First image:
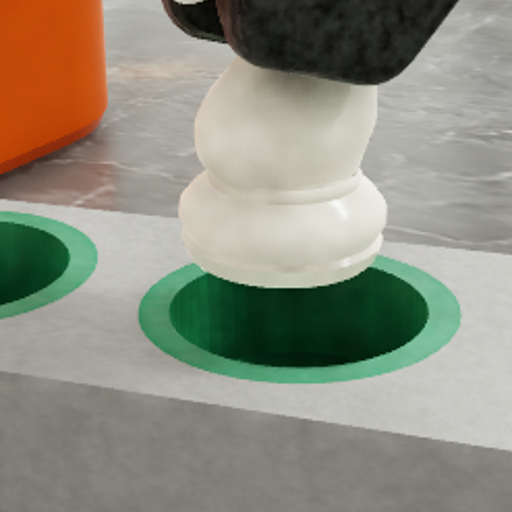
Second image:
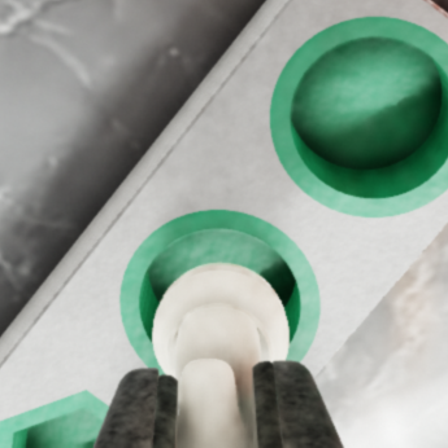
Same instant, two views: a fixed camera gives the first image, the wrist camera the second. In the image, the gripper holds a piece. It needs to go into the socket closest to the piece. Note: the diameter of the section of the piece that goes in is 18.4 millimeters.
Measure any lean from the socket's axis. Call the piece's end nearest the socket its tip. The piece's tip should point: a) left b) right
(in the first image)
b
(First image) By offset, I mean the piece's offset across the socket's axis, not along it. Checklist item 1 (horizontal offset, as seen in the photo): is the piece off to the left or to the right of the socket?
Left
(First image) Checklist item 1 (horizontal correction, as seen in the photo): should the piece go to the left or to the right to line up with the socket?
Right
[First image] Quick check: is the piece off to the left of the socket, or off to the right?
It's off to the left.
